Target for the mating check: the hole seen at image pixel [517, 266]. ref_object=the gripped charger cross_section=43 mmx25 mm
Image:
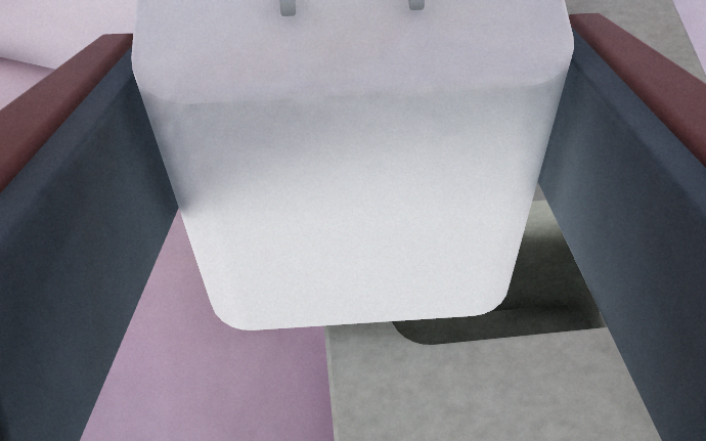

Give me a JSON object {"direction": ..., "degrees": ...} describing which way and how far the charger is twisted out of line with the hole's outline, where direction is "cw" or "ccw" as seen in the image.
{"direction": "cw", "degrees": 2}

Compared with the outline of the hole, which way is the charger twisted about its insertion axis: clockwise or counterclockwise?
It's twisted clockwise.

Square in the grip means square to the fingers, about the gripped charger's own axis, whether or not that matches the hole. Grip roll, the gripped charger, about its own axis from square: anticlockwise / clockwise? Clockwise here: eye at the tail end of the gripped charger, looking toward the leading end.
anticlockwise

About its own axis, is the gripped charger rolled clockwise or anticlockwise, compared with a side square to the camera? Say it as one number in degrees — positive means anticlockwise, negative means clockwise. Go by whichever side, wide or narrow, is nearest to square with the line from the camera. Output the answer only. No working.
2

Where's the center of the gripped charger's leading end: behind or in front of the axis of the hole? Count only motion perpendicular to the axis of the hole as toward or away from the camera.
in front

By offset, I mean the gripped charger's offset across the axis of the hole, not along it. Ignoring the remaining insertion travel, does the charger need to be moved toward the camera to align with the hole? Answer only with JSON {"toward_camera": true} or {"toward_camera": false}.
{"toward_camera": false}

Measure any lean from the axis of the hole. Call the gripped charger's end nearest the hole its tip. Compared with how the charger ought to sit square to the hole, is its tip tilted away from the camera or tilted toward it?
Away from the camera

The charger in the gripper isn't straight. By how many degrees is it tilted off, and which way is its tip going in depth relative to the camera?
4°, tip away from the camera

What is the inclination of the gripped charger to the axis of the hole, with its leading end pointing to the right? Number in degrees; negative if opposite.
-1

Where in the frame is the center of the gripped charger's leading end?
x=358, y=250

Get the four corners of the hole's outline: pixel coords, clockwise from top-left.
x=375, y=215, x=626, y=192, x=670, y=321, x=394, y=348

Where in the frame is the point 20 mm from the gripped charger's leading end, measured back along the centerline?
x=356, y=172

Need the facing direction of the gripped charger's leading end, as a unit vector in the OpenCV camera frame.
[-0.02, 0.51, 0.86]

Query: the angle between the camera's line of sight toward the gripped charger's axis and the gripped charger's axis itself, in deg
30

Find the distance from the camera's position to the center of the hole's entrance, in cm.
15.0 cm

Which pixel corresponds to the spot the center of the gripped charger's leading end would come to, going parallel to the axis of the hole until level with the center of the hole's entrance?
x=359, y=295
